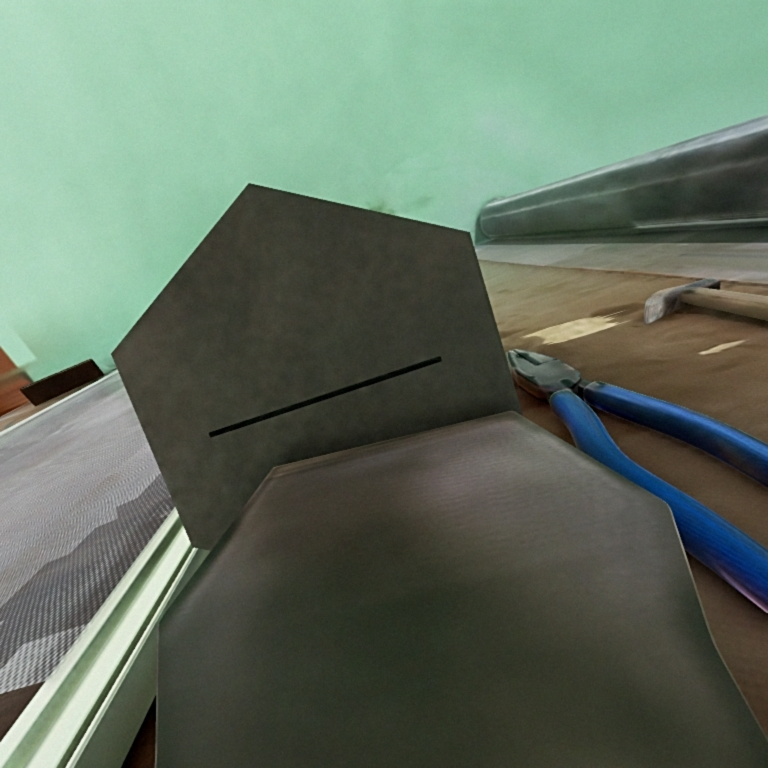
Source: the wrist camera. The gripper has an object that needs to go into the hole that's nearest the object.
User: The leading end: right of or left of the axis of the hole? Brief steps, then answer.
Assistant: Leading end at (392, 440), hole at (324, 397)
Gap along the axis ≈ 3.3 mm
Pushed straight in, it lands at (392, 437)
Its miss has a component of 67.7 px right
Scale that way ≈ 2.91 px/mm
Offset = 67.7 / 2.91 = 23.3 mm
So: right

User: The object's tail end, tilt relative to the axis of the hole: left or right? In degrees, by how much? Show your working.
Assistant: Leading end at (392, 440)
50 mm back along its center line: (404, 517)
If it were straight, that would be at (403, 514)
The difference has a component of 1.5 px right
At about 5.4 px/mm, that's 1.5 / 5.4 = 0.3 mm
Its tail end leans asin(0.3 / 50) = 0° that way
So: 0°

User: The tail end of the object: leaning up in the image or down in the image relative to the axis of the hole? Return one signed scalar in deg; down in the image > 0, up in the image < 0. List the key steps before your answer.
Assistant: Leading end at (392, 440)
50 mm back along its center line: (404, 517)
If it were straight, that would be at (403, 514)
The difference has a component of 2.4 px down in the image
At about 5.15 px/mm, that's 2.4 / 5.15 = 0.5 mm
Its tail end leans asin(0.5 / 50) = 1° that way, so its leading end points up in the image
So: 1

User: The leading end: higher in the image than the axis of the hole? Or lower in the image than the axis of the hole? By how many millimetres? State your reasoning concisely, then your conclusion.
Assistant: Leading end at (392, 440), hole at (324, 397)
Gap along the axis ≈ 3.3 mm
Pushed straight in, it lands at (392, 437)
Its miss has a component of 40.4 px down in the image
Scale that way ≈ 2.86 px/mm
Offset = 40.4 / 2.86 = 14.1 mm
So: 14.1 mm lower

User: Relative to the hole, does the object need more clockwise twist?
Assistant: No.

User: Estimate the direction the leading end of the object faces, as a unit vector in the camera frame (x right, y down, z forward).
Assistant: [-0.02, -0.11, 0.99]

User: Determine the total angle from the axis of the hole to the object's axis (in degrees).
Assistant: 1
